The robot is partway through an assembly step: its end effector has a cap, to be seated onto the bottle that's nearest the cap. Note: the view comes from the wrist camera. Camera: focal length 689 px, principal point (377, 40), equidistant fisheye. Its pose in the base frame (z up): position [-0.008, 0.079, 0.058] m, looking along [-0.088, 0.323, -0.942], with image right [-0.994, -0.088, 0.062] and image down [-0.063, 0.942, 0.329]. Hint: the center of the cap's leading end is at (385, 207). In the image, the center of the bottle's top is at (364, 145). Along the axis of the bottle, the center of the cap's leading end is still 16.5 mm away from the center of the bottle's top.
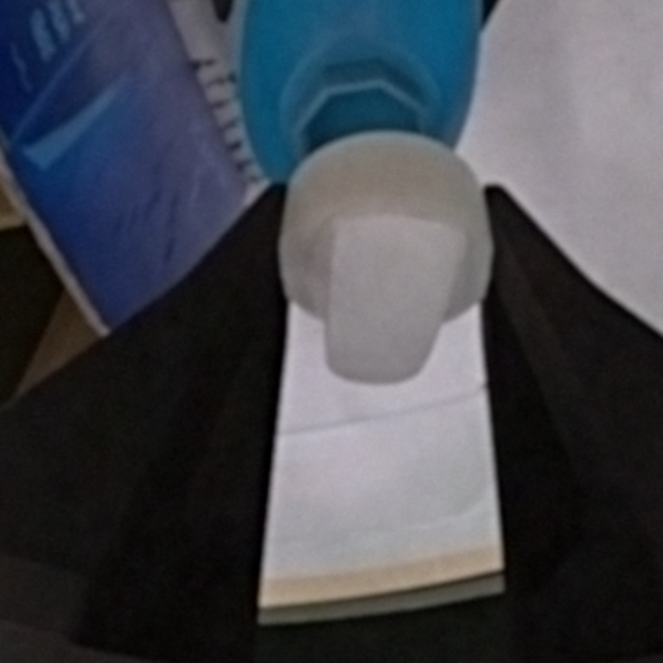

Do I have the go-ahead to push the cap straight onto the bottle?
No. Tilt the cap's rear end 5° right and 12° towards the camera, pivoting on its leading end. Move the cap 0.2 cm left and 0.3 cm towards the camera. Then slide it straight on.
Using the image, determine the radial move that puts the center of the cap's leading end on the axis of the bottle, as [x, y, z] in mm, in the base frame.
[2.8, -2.4, 0.0]
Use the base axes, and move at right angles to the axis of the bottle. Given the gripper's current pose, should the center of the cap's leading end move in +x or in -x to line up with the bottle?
+x
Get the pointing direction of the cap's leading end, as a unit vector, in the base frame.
[-0.05, -0.21, -0.98]
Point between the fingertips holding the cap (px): (385, 212)
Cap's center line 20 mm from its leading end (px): (385, 306)
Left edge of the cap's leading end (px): (287, 211)
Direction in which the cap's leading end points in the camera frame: [0.01, -0.52, 0.86]
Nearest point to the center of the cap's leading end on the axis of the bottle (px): (369, 194)
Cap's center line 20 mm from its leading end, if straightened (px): (395, 286)
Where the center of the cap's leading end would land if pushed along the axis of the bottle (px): (378, 158)
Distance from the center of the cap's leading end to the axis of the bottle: 0.4 cm
